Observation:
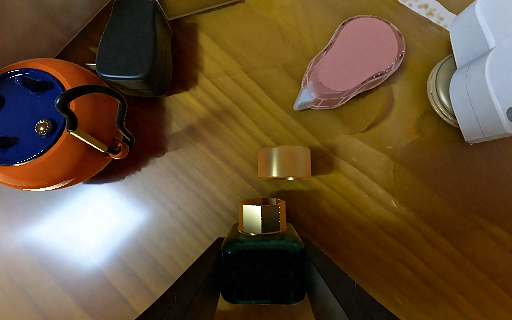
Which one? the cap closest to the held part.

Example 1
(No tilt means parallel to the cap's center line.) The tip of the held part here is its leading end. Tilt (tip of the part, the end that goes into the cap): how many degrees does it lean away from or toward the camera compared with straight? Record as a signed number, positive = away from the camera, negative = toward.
-4°

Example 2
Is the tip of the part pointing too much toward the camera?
Yes

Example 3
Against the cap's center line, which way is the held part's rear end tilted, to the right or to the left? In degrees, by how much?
1 degree right
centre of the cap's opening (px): [283, 178]
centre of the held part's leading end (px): [261, 200]
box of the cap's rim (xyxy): [260, 177, 307, 179]
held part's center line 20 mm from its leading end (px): [262, 238]
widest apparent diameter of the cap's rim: 47 px
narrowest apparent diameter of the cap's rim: 2 px
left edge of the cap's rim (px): [260, 178]
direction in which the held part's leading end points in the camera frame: [-0.01, -1.00, 0.08]
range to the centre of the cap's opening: 10.5 cm
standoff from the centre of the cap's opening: 12.4 mm
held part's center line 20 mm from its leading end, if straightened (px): [261, 239]
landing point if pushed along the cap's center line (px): [261, 178]
